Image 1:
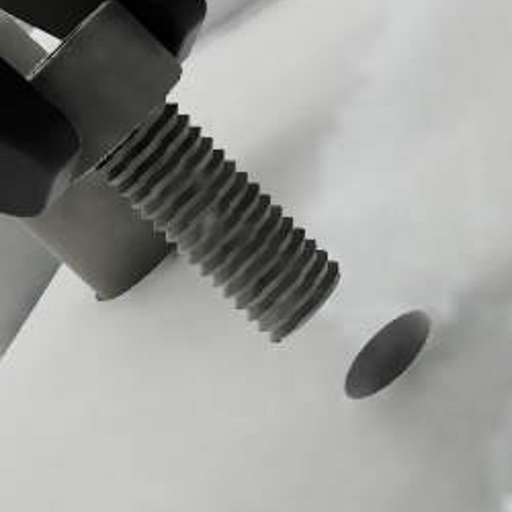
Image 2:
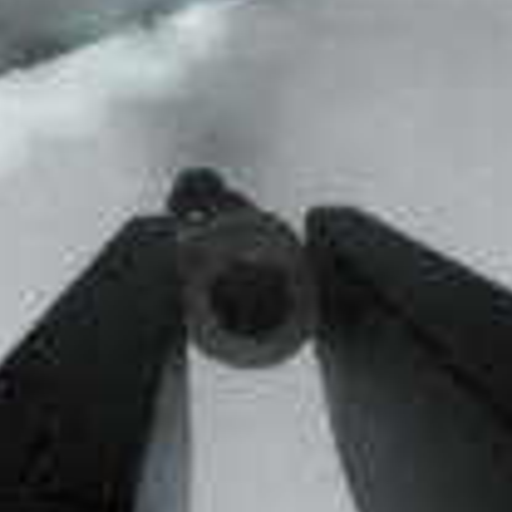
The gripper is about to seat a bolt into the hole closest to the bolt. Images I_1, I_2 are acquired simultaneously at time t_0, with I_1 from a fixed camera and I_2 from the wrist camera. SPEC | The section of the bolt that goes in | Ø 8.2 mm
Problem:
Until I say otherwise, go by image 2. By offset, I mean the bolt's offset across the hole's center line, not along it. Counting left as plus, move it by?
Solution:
1.0 mm
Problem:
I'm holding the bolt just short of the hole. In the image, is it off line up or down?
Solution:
down
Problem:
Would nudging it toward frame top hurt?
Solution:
No
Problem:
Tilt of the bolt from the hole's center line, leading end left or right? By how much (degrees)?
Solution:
3 degrees right
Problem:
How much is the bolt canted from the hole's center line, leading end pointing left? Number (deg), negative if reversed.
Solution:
-3
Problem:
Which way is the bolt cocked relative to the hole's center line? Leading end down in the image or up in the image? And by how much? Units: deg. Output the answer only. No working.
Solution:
7 degrees up
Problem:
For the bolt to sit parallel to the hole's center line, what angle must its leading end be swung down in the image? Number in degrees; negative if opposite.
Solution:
+7
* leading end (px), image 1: (308, 306)
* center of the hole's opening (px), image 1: (387, 352)
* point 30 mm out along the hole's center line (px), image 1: (124, 96)
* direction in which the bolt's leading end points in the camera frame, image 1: [0.68, 0.71, 0.20]
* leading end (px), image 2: (223, 227)
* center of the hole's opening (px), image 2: (206, 204)
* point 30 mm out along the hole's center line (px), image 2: (247, 227)
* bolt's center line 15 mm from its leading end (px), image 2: (235, 260)
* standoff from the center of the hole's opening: 7.2 mm
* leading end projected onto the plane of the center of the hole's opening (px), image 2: (215, 221)
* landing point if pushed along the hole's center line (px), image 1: (367, 363)
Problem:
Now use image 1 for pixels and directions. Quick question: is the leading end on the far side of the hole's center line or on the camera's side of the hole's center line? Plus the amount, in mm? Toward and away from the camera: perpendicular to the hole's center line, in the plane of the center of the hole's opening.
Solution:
1.4 mm to the far side
